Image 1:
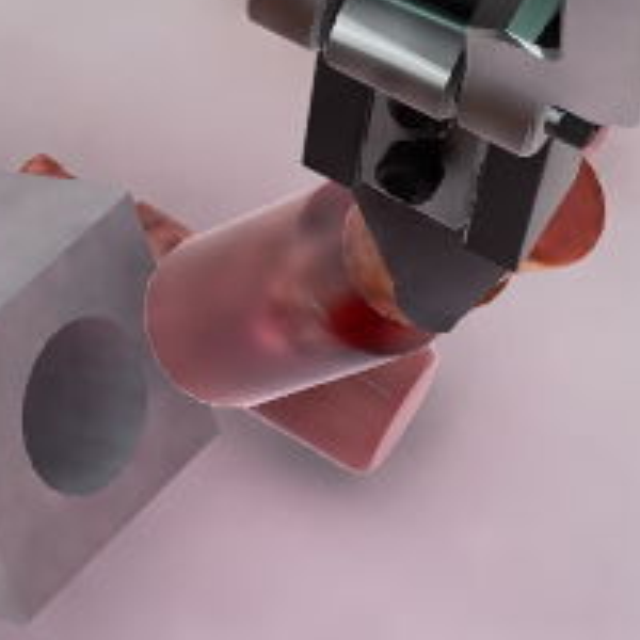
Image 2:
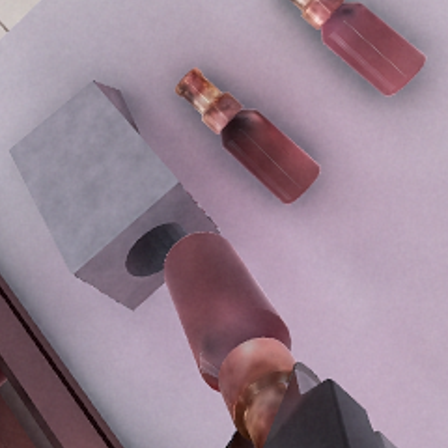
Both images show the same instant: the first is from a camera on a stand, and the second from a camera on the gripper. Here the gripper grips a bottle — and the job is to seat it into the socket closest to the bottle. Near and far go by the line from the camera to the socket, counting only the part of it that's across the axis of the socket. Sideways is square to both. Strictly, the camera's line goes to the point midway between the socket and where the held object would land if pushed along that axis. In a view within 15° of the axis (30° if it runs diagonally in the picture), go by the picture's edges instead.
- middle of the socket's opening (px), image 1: [86, 406]
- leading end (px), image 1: [214, 324]
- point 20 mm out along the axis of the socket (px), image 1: [223, 433]
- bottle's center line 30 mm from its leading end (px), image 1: [368, 263]
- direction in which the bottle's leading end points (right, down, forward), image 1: [-0.43, 0.26, 0.87]
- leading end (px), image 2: [198, 262]
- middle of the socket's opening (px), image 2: [157, 250]
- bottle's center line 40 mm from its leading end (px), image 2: [262, 387]
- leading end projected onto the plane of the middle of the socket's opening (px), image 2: [166, 220]
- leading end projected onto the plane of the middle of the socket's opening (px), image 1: [105, 305]
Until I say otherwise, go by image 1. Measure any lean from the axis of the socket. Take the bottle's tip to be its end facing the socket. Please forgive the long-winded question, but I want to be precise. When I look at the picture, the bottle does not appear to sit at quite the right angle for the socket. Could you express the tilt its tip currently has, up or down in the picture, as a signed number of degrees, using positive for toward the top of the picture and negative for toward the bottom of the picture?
-16°
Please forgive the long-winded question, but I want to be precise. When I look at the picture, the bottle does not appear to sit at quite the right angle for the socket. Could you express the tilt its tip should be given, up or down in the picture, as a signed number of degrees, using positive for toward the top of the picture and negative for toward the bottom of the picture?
+16°
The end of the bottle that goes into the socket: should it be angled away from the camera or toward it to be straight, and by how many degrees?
Toward the camera, 21°
